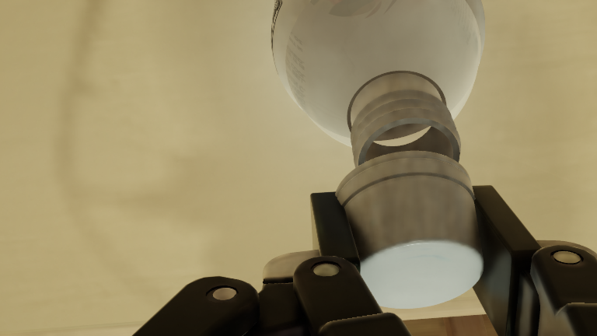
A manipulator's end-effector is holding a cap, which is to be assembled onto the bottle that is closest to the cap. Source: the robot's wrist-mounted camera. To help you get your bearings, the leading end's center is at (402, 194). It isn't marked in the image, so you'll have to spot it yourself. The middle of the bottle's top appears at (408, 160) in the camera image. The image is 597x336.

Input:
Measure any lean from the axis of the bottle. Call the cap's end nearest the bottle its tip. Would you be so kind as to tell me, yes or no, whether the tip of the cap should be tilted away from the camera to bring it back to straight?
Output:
Yes
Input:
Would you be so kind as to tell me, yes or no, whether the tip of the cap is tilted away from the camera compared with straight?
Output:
No
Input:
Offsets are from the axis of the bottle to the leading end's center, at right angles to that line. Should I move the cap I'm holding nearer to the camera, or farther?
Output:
I should move it nearer.
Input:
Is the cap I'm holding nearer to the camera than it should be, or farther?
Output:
It's farther than it should be.
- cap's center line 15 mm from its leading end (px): (411, 246)
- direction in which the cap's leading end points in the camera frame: [-0.05, -0.77, 0.63]
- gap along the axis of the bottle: 7.7 mm
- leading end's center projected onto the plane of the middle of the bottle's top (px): (397, 174)
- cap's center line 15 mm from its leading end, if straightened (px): (411, 236)
